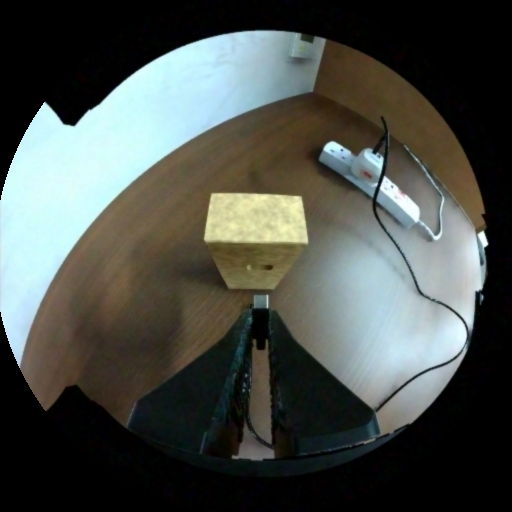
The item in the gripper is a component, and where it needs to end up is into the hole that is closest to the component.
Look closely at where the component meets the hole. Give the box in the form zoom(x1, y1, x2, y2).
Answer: zoom(190, 240, 340, 390)
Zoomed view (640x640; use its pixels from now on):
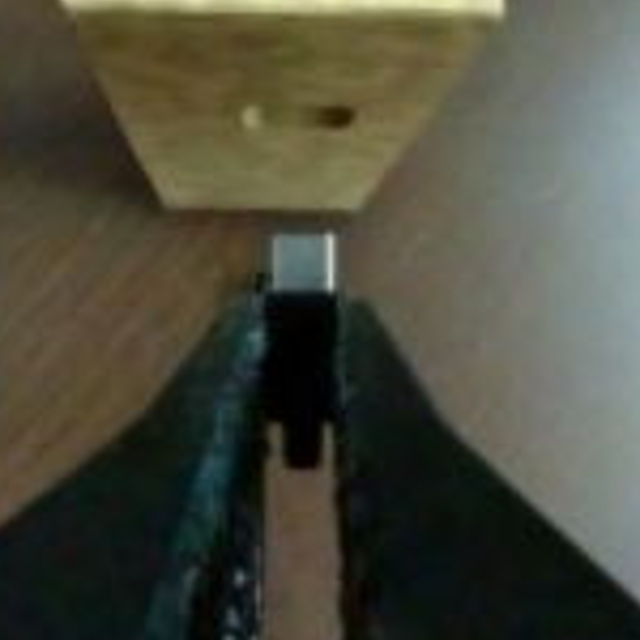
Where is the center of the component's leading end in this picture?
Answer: (303, 235)
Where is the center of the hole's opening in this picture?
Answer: (298, 117)
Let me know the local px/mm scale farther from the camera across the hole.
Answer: 2.1
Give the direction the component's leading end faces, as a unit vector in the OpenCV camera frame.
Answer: [0.01, -0.96, 0.27]
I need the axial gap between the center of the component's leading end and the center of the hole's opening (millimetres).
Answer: 17.6
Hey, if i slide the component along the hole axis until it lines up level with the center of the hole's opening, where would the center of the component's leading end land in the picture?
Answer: (303, 110)
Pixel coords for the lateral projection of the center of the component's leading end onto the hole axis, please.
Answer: (299, 239)
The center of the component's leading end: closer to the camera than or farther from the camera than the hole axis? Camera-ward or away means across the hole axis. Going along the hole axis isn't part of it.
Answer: closer
